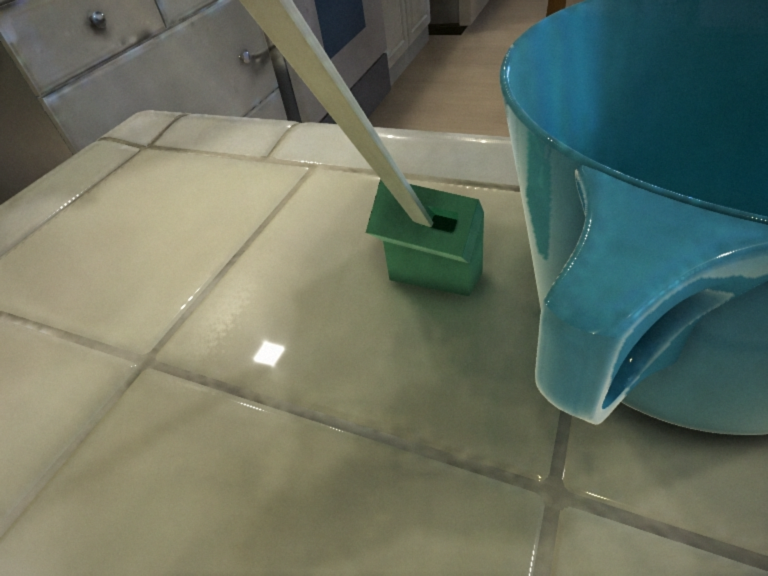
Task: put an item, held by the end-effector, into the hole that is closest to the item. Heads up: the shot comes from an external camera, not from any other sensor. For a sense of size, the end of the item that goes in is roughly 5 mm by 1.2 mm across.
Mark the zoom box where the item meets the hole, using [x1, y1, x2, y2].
[380, 170, 480, 270]
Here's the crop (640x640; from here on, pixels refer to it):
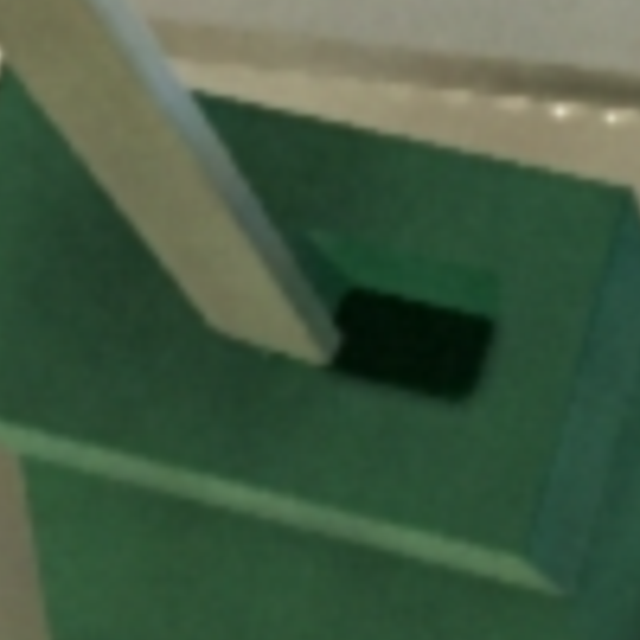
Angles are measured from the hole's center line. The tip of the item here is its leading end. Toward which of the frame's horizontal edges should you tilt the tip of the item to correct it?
Toward the top edge
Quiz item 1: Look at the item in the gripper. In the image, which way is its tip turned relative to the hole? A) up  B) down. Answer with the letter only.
B
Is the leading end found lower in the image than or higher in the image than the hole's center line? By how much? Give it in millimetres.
lower, 2 mm
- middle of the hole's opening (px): (377, 313)
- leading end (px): (278, 333)
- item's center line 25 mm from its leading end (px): (113, 109)
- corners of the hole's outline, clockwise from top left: (285, 222), (509, 274), (471, 406), (249, 351)
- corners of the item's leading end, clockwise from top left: (222, 297), (346, 337), (334, 370), (210, 330)
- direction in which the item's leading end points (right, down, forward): [0.26, 0.12, 0.96]
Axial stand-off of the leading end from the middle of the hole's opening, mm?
Unclear from nearly end-on: probably 0 to 12 mm. A side view would help.
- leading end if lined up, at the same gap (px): (348, 283)
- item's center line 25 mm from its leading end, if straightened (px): (103, 184)
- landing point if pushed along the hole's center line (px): (310, 361)
